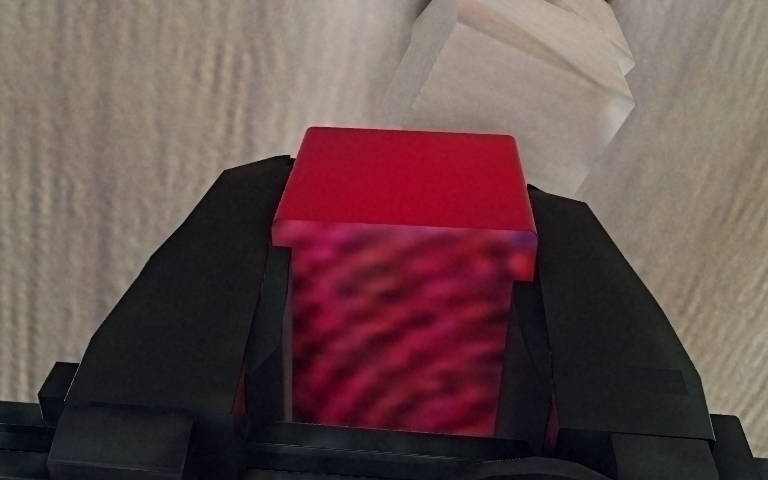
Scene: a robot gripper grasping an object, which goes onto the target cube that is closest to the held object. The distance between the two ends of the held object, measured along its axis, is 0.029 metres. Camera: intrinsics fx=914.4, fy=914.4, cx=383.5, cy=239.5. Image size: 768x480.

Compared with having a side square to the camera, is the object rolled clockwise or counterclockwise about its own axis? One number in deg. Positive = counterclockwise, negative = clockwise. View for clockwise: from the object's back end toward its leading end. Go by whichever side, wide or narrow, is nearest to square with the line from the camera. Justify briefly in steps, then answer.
Across its leading end, its midline runs from [306, 221] to [507, 230]
Square to the camera, that would run from [306, 220] to [507, 231]
So it's rolled about 1° counterclockwise
Final answer: 1

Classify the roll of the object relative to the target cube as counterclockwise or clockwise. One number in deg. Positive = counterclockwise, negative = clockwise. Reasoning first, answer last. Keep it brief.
Across its leading end, its midline runs from [306, 221] to [507, 230]
Matched to the target cube, that would run from [314, 185] to [495, 264]
So it's rolled about 23° counterclockwise
Final answer: 23

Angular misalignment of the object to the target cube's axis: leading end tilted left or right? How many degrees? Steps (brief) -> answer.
Leading end at [406, 225]
20 mm back along its center line: [402, 298]
If it were straight, that would be at [402, 313]
The difference has a component of 1.1 px right
At about 8.12 px/mm, that's 1.1 / 8.12 = 0.1 mm
Its back end leans asin(0.1 / 20) = 0° that way
Final answer: 0 deg

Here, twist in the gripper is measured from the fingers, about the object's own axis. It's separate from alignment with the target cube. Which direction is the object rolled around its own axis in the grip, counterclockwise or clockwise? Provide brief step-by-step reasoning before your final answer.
Across its leading end, its midline runs from [306, 221] to [507, 230]
Square in the fingers, that would run from [306, 218] to [507, 233]
So it's rolled about 2° counterclockwise
Final answer: Counterclockwise

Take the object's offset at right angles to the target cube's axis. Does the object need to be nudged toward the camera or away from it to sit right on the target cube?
Toward it

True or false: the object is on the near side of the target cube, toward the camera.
False

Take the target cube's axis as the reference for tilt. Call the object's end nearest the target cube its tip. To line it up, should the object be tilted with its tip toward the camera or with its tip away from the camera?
Tilt it 6° with its tip toward the camera.

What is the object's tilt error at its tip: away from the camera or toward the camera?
The tip is off by 6° away from the camera.
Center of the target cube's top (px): [500, 144]
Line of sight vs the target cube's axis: 28 deg
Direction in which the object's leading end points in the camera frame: [0.05, -0.46, 0.89]
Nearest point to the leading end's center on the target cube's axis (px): [507, 198]
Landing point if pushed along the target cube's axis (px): [409, 171]
